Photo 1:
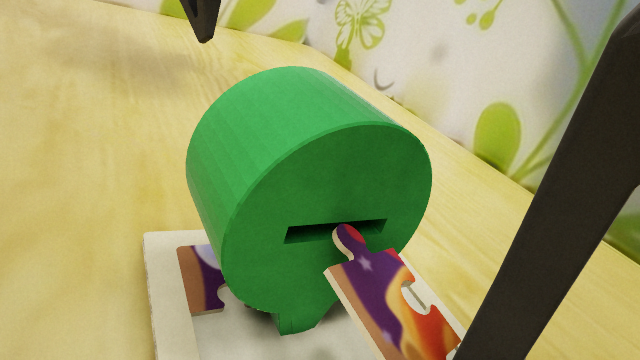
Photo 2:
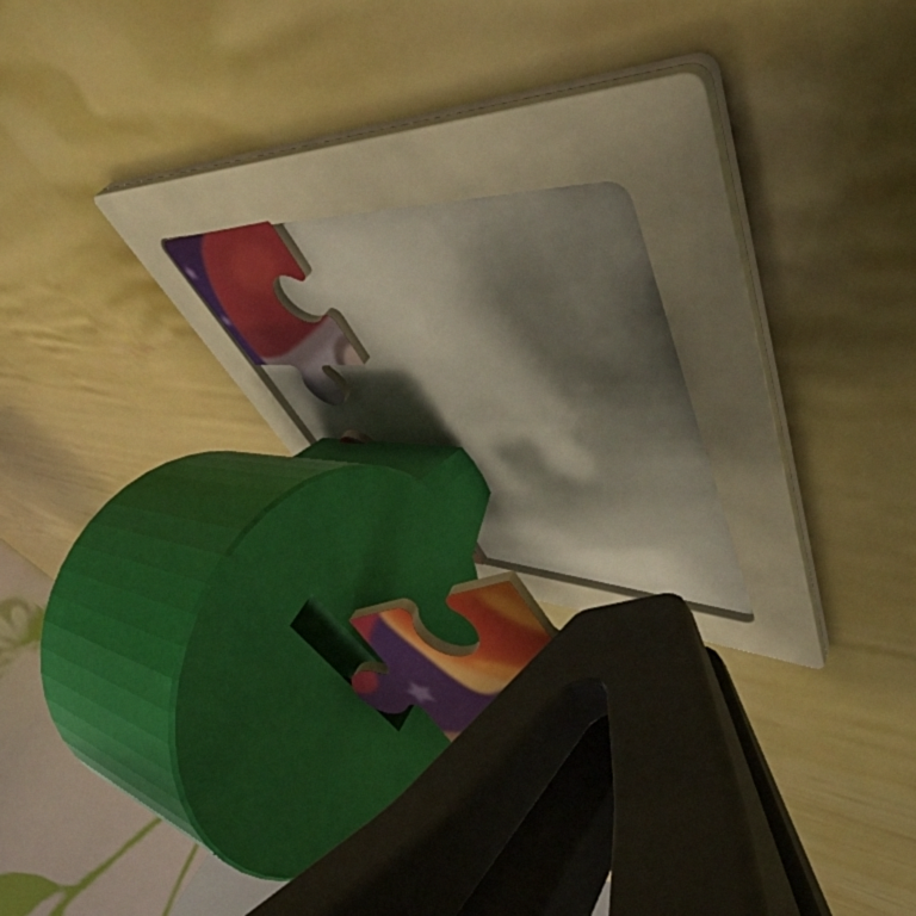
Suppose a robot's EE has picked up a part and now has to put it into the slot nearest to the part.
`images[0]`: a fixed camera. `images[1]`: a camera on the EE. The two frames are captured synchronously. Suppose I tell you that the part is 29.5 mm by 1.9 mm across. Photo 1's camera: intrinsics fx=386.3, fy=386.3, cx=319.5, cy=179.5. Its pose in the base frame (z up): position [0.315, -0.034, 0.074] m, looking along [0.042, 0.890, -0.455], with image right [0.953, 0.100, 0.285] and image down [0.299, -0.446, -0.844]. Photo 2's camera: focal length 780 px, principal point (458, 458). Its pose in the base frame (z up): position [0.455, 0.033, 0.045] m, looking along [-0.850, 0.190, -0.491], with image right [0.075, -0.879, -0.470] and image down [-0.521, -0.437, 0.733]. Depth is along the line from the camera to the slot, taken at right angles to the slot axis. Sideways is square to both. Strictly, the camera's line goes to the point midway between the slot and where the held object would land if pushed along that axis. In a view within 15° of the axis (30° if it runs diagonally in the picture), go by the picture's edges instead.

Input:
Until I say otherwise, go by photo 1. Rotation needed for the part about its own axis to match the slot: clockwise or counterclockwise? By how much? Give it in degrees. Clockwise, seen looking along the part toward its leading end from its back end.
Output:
Counterclockwise, 11°
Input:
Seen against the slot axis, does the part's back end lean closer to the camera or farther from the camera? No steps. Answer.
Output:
Farther
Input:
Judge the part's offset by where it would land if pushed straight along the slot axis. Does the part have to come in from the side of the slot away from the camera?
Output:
No
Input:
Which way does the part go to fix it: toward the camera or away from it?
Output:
Away from the camera, 3 mm.
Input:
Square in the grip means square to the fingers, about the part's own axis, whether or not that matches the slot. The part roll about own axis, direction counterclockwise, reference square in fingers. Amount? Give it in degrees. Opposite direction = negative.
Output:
-1
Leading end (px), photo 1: (339, 226)
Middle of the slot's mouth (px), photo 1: (339, 230)
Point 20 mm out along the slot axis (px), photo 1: (380, 282)
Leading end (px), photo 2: (360, 691)
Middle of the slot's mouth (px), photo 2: (358, 667)
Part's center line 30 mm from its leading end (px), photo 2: (510, 666)
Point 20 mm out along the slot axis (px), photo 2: (452, 699)
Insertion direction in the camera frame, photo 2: [-0.77, -0.06, 0.64]
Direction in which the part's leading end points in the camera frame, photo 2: [-0.76, 0.29, 0.58]
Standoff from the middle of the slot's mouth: 1 mm
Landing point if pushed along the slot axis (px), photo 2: (354, 688)
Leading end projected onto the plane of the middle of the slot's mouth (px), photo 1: (336, 222)
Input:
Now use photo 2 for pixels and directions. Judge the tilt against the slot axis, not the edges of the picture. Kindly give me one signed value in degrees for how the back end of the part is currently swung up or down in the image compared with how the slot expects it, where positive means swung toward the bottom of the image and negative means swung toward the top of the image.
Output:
-19°
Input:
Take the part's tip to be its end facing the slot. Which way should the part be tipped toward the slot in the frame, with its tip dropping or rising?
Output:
rising
